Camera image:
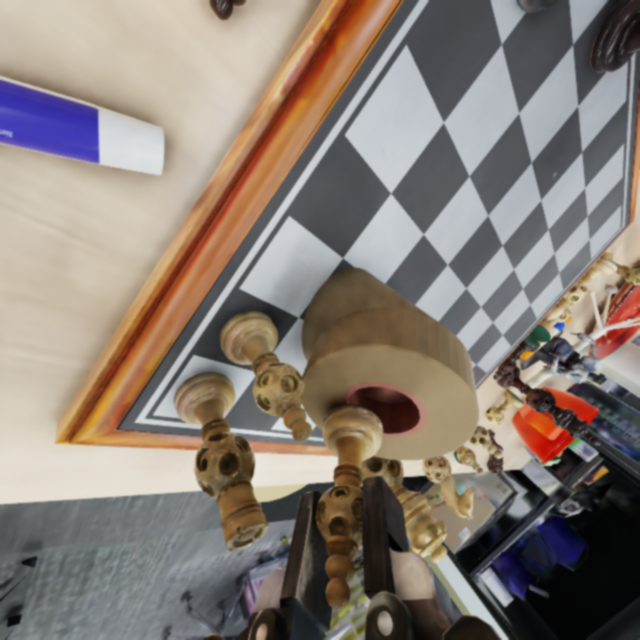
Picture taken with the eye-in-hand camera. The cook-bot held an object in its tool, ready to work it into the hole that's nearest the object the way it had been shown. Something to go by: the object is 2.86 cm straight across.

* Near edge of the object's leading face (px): (355, 403)
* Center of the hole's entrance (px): (382, 411)
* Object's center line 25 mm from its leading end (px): (348, 472)
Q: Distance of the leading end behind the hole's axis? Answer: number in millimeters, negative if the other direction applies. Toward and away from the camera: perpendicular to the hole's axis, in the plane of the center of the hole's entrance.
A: 11.2
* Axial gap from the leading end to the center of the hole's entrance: 3.2 mm
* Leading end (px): (352, 425)
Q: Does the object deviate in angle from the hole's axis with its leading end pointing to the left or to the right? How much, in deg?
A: 6° left
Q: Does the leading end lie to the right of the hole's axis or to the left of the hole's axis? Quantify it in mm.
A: 12.1 mm left
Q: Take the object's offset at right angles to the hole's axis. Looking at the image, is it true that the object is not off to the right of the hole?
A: Yes
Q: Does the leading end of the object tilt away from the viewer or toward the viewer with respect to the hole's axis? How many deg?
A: 8° away
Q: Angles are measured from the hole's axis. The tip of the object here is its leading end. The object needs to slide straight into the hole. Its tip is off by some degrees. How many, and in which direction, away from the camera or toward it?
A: 8 degrees, away from the camera.
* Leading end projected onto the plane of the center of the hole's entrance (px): (354, 419)
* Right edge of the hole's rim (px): (419, 420)
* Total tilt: 10°
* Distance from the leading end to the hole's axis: 16.5 mm
